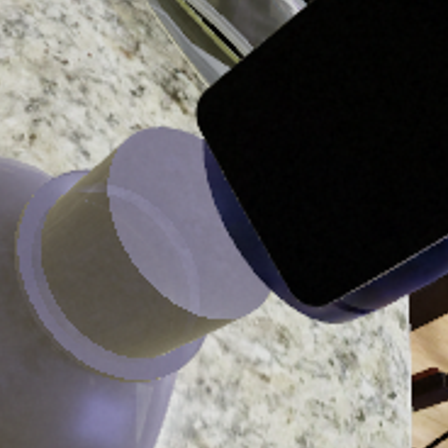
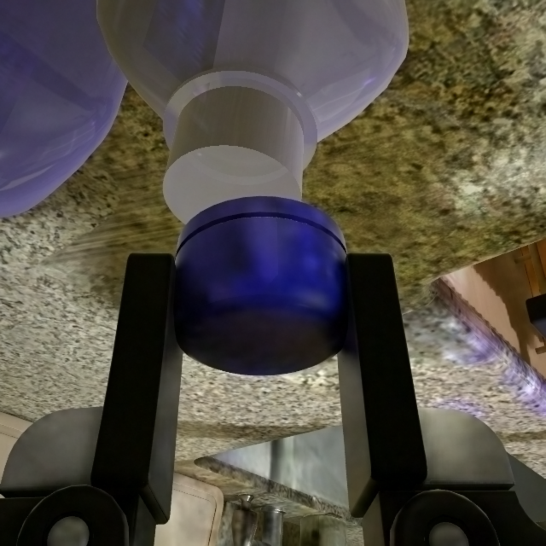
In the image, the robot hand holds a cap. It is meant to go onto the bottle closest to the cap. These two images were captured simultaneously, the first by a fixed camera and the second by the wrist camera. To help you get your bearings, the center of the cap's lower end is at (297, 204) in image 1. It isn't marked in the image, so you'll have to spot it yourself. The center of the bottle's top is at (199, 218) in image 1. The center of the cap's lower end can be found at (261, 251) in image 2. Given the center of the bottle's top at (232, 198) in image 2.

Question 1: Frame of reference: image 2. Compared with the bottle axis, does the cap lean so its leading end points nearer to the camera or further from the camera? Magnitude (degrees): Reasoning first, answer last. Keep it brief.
If it were straight, the cap would be seen about 52° from end-on
It's seen about 54° from end-on
Its tail end leans 54 - 52 = 2° further from the camera, so its leading end points nearer to the camera
Answer: Nearer, 2°
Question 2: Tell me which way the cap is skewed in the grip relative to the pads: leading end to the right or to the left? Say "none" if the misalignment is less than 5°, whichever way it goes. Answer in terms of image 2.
none
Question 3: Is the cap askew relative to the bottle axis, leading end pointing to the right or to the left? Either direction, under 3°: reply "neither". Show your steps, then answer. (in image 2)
Leading end at (261, 251)
10 mm back along its center line: (262, 298)
If it were straight, that would be at (257, 297)
The difference has a component of 4.9 px to the right
At about 5.76 px/mm, that's 4.9 / 5.76 = 0.9 mm
Its tail end leans asin(0.9 / 10) = 5° that way, so its leading end points to the left
Answer: Left
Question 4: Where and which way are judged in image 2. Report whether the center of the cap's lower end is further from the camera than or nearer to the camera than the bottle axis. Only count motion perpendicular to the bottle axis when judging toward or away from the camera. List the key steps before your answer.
Image 2: leading end at (261, 251), bottle at (232, 198)
Image 1: leading end at (297, 204), bottle at (199, 218)
Let g be the gap along the axis, d the offset away from image 2's camera, and s the offset to the right in image 2
s ≈ 6.6 mm
In image 2 it looks 8.8 mm out along the axis: 0.74 g + 0.68 d - 0.03 s = 8.8
In image 1 it looks 5.4 mm across the axis (down is positive): 0.95 d + 0.32 s = 5.4
Solving: g = 9.0 mm, d = 3.5 mm
Answer: Further
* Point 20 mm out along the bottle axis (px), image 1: (320, 132)
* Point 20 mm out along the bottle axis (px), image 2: (219, 286)
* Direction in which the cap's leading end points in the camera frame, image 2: [-0.02, -0.83, 0.56]
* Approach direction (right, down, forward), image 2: [0.06, -0.81, 0.58]
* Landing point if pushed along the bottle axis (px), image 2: (265, 214)
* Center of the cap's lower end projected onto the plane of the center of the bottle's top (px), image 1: (246, 237)
